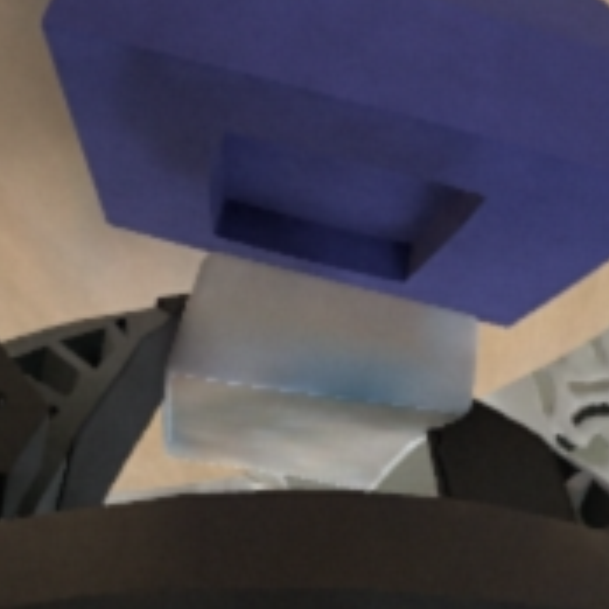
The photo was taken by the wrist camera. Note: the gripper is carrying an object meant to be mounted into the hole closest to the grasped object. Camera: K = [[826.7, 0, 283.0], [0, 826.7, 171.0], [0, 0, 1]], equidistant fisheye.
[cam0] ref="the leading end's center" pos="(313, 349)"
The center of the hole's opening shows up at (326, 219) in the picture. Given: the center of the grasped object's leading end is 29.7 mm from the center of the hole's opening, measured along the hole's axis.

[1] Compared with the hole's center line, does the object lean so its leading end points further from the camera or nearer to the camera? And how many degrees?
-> Further, 13°

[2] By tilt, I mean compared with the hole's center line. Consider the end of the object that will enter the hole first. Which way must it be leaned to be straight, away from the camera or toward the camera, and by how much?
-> Toward the camera, 13°

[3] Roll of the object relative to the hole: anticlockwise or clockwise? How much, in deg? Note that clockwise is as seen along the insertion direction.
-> Clockwise, 1°

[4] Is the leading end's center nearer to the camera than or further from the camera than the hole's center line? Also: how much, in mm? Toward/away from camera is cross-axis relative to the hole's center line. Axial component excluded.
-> Nearer, 2.6 mm

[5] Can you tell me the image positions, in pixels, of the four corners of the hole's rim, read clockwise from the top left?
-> (209, 123), (488, 196), (410, 287), (209, 235)

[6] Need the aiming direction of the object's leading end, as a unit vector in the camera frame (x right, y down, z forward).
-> [0.22, -0.77, 0.60]

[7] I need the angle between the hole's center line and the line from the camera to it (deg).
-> 69°

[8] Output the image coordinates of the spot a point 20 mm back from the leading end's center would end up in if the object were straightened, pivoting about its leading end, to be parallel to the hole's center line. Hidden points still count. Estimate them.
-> (290, 442)

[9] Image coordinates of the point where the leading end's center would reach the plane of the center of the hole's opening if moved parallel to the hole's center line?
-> (344, 219)
